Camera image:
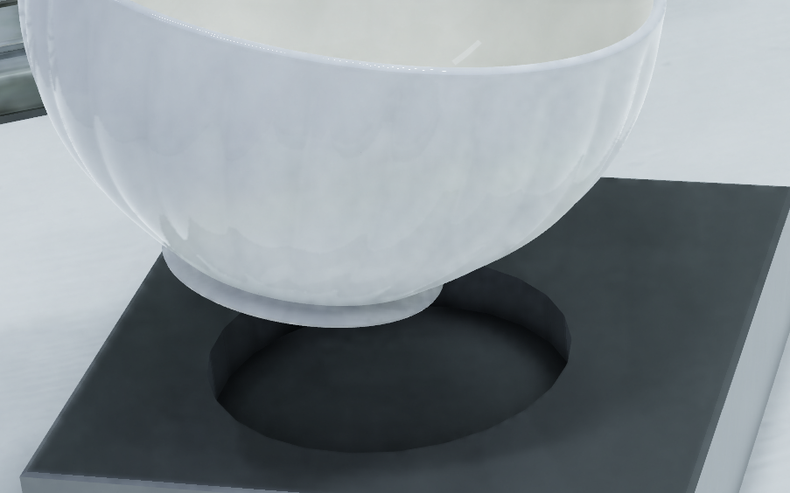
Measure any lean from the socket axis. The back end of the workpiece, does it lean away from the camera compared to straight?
Yes

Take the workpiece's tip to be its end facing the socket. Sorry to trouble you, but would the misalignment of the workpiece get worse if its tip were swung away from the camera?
No

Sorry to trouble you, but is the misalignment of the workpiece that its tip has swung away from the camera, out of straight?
No

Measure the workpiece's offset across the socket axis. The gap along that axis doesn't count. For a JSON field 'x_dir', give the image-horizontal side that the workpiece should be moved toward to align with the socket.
right

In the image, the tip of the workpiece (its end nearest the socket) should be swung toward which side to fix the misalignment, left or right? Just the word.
right

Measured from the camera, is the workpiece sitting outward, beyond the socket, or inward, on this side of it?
Outward

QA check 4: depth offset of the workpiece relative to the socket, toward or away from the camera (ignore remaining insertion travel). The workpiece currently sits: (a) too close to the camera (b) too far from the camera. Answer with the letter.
b

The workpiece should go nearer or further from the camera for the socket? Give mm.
Nearer, 1.6 mm.
